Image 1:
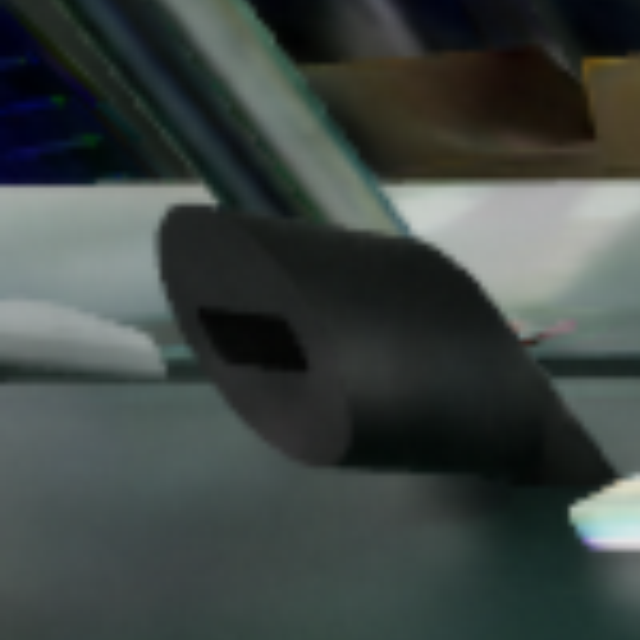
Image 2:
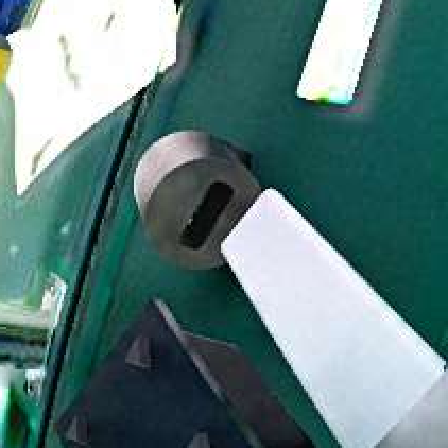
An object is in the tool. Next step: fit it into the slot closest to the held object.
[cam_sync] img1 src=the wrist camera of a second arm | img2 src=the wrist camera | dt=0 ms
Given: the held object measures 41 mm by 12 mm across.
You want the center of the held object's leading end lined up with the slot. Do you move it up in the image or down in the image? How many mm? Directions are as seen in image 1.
Up, 4.5 mm
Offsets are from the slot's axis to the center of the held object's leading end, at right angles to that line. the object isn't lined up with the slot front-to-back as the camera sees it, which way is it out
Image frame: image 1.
forward, toward the camera
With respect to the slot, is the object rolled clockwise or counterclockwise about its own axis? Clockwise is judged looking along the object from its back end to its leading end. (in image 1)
Clockwise
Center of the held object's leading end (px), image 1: (108, 342)
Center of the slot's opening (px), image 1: (253, 340)
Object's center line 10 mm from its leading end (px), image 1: (55, 337)
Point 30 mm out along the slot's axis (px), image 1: (112, 326)
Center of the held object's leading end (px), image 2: (251, 223)
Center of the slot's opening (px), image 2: (206, 216)
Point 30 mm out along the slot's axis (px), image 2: (220, 240)
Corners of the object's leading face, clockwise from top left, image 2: (268, 185), (285, 198), (235, 260), (217, 249)
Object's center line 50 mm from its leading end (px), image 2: (288, 272)
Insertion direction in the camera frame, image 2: [-0.39, -0.38, 0.84]
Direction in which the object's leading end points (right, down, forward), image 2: [-0.38, -0.35, 0.86]
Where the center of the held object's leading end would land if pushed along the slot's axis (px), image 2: (228, 192)
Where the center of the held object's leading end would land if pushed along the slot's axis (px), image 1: (300, 361)
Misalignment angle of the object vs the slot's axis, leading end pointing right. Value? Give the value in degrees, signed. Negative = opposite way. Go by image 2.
0
